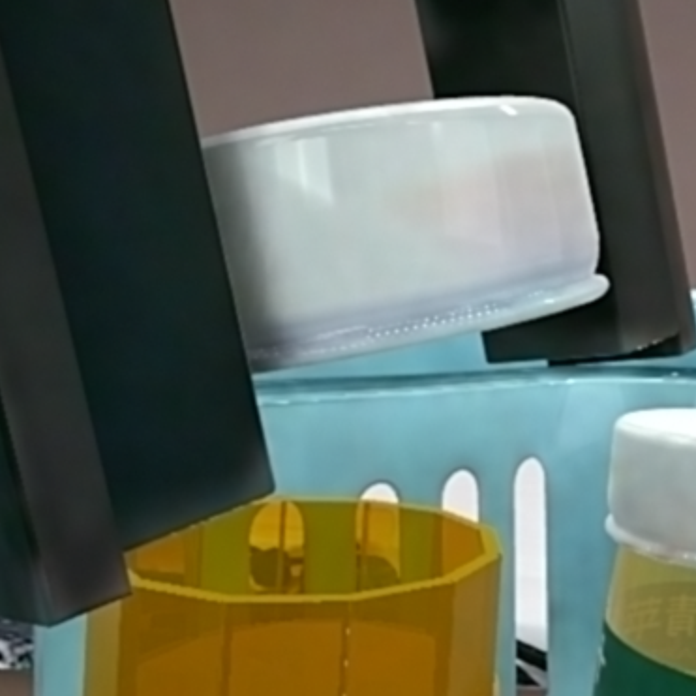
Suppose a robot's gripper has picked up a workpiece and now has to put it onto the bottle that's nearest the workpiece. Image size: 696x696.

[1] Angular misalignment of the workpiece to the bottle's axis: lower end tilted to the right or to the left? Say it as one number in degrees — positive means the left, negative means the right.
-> -15

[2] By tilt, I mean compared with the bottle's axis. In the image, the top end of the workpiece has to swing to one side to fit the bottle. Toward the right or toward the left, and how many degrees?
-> Toward the right, 15°

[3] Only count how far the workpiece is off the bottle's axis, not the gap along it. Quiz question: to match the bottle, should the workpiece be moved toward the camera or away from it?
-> Toward it

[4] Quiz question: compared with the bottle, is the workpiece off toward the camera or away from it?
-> Away from it

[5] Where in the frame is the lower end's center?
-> [395, 330]

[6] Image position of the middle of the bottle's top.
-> [311, 540]

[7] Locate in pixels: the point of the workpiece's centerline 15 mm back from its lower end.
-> [360, 163]

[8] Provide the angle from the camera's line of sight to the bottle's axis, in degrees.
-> 75°

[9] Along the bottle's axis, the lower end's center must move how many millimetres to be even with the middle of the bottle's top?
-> 18.4 mm

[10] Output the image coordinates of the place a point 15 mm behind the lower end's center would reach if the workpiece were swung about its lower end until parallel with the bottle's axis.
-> [405, 162]

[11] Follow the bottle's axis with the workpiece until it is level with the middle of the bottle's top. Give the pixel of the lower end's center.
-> [383, 533]
